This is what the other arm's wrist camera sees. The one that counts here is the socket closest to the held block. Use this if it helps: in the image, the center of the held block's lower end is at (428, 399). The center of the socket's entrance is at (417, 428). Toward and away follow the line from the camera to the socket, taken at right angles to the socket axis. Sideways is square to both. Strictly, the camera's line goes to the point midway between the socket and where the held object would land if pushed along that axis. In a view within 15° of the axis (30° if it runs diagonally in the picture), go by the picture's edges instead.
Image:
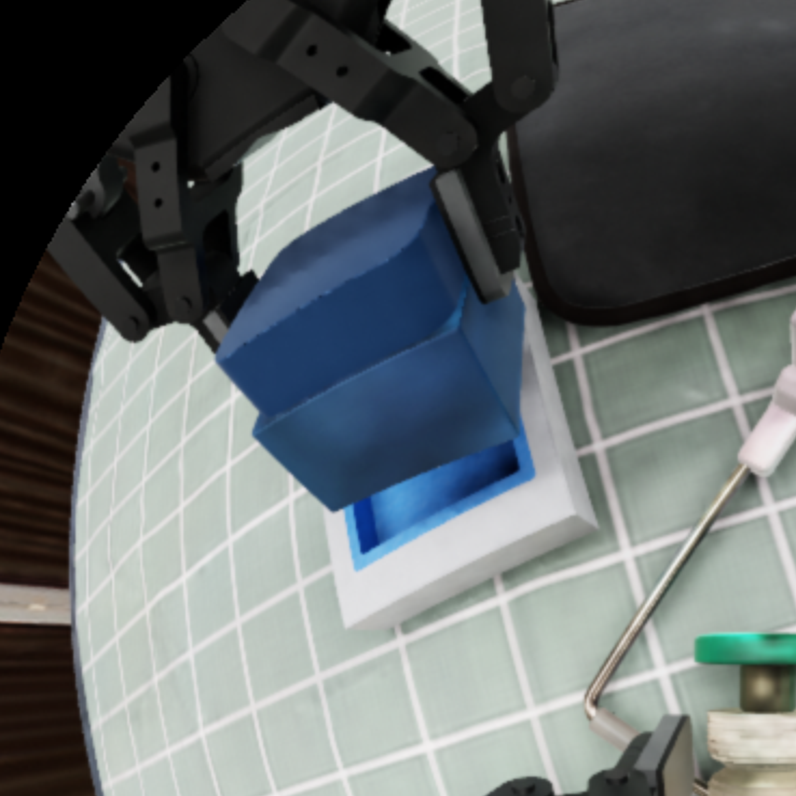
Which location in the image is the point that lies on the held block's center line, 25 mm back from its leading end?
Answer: (390, 340)
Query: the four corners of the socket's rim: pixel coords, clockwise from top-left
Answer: (340, 397), (485, 310), (520, 470), (361, 556)
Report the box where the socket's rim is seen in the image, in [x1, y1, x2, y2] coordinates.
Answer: [340, 310, 520, 556]
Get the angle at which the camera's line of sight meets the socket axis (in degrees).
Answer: 42°
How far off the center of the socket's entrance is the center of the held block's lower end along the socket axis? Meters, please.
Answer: 0.014 m
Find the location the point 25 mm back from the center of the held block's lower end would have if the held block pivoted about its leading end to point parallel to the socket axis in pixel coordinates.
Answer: (382, 365)
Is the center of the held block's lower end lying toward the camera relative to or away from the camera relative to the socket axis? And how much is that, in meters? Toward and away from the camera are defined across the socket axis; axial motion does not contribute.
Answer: toward, 0.010 m
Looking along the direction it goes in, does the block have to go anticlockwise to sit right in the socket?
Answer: Yes
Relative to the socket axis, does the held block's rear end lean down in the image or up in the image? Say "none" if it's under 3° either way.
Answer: up
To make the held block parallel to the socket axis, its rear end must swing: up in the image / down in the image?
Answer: down
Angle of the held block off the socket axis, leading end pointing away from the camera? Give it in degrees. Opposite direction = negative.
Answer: -13
